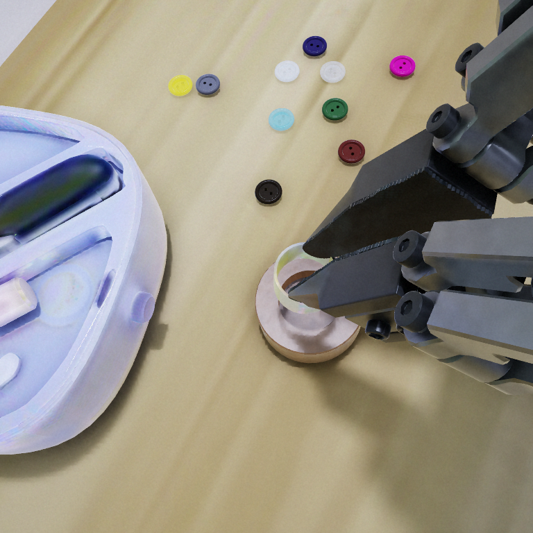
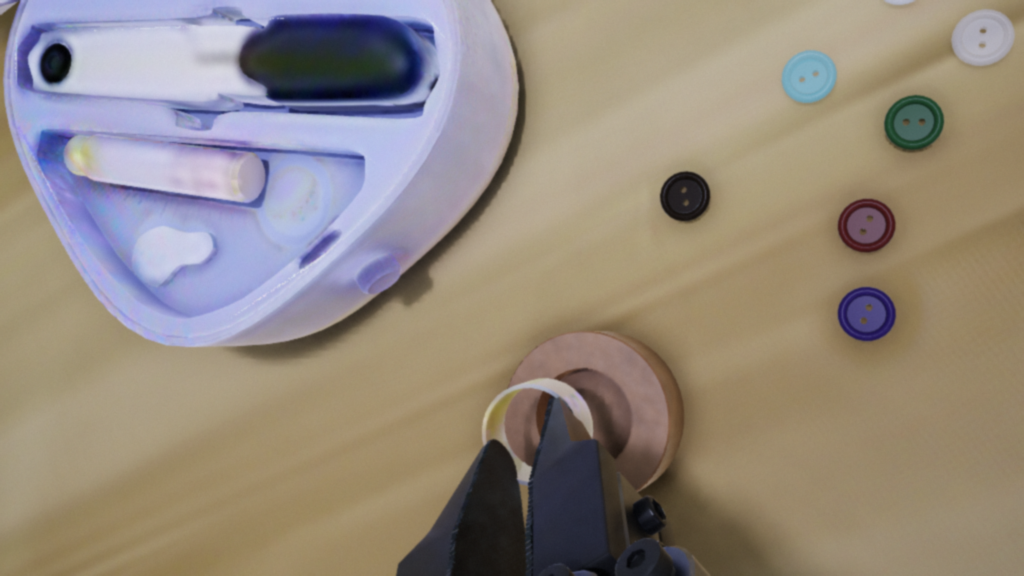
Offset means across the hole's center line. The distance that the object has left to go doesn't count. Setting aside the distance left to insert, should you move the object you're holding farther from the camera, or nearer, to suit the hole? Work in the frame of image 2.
Nearer
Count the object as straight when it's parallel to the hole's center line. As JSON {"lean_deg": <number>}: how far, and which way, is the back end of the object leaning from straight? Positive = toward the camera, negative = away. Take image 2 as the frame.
{"lean_deg": 2.5}
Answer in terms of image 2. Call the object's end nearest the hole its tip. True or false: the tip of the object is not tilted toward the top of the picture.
False
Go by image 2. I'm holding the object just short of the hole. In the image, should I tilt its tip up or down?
Down
